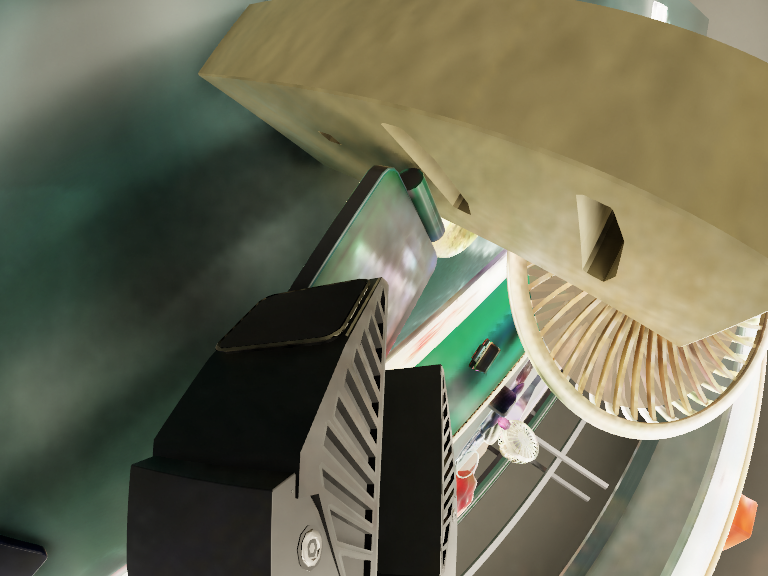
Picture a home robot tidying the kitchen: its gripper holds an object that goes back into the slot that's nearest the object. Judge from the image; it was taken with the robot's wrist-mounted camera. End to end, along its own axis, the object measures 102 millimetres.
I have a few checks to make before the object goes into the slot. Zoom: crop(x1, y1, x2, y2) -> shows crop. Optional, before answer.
crop(270, 70, 560, 360)
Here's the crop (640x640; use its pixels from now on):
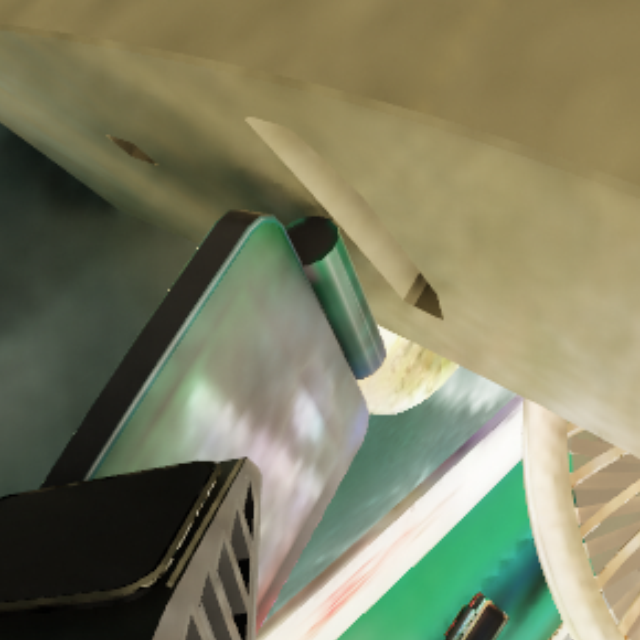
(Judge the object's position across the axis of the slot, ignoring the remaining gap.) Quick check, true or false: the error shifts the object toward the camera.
False
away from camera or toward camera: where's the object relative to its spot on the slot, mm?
away from camera, 13 mm
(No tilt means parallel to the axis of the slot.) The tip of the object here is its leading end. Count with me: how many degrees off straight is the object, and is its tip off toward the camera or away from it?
18 degrees, away from the camera.
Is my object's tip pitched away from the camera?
Yes.
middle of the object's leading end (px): (348, 279)
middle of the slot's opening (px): (370, 236)
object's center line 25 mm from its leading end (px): (262, 425)
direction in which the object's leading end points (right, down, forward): [0.49, -0.84, 0.25]
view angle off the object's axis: 61°
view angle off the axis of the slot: 76°
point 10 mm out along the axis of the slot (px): (330, 303)
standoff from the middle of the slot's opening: 0.004 m
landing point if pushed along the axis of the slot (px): (362, 257)
